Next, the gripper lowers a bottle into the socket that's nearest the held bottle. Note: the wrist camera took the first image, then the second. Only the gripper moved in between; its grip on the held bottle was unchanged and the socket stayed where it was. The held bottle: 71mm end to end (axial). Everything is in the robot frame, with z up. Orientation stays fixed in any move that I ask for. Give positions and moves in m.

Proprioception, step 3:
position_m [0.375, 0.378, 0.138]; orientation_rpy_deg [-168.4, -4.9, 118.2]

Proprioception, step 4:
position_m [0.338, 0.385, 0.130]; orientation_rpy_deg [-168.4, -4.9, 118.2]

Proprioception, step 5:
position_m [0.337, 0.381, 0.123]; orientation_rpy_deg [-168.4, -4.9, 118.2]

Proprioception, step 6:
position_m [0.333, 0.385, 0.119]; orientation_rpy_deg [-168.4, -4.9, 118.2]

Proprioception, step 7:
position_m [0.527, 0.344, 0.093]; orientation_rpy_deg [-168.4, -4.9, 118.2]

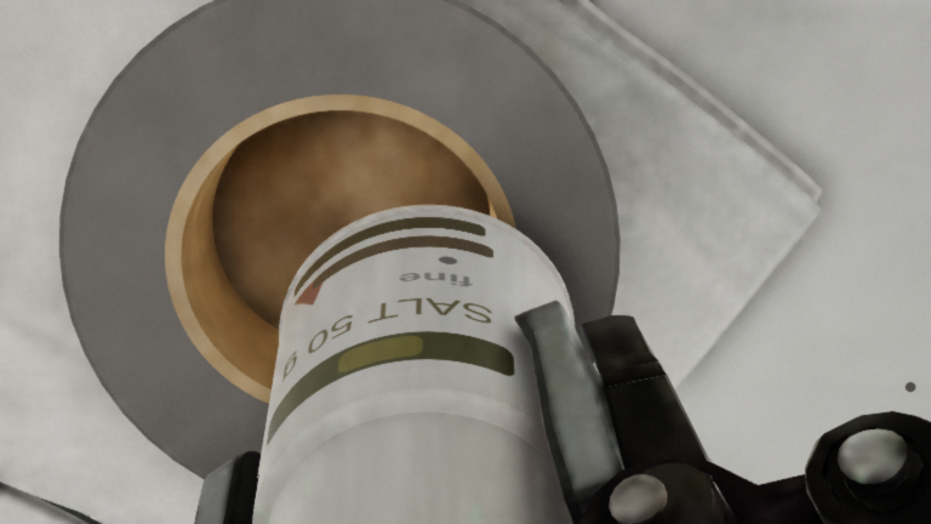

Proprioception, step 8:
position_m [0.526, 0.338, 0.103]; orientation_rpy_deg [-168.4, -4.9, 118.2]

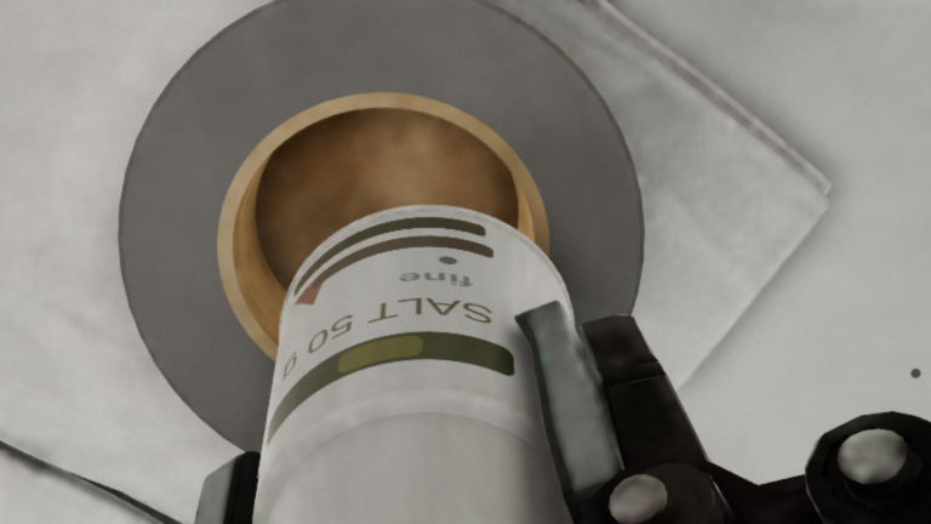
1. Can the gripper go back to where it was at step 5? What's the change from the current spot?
[-0.189, 0.043, 0.020]
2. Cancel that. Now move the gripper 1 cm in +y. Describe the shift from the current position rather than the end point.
[0.000, 0.010, 0.000]
